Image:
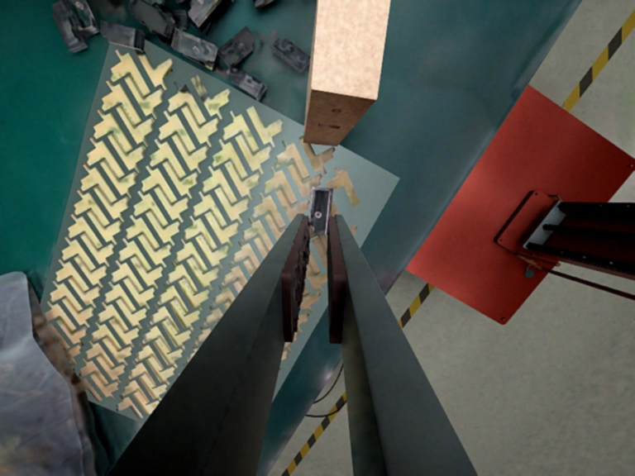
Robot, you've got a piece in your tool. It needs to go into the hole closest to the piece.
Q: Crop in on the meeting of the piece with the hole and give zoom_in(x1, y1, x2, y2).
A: zoom_in(260, 70, 440, 250)
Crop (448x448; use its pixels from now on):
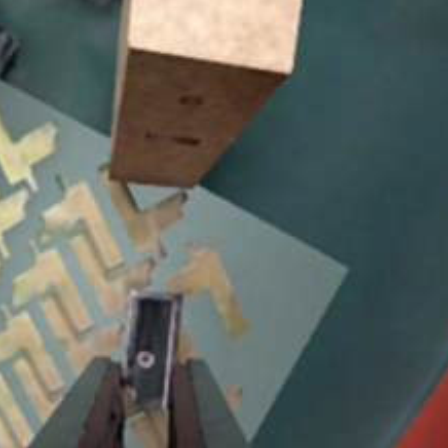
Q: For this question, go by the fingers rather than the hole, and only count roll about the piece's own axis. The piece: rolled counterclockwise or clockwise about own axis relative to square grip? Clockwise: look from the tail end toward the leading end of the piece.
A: Clockwise
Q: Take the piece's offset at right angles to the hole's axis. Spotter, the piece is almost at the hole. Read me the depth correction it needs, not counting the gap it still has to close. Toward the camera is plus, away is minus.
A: -3 mm
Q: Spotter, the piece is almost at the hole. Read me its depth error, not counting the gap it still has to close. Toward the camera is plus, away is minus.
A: +3 mm
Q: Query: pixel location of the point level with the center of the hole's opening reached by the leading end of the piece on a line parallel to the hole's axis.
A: (173, 132)
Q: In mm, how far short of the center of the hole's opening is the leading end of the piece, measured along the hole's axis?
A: 26 mm
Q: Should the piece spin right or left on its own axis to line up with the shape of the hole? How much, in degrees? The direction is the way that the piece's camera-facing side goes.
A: 14 deg left
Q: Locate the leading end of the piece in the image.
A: (157, 291)
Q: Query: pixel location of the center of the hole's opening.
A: (172, 139)
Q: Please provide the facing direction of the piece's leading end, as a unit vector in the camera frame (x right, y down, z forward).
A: [0.09, -0.98, -0.18]
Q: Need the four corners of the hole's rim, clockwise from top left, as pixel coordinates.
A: (146, 132), (202, 140), (198, 146), (144, 138)
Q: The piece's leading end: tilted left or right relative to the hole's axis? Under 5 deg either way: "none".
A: none
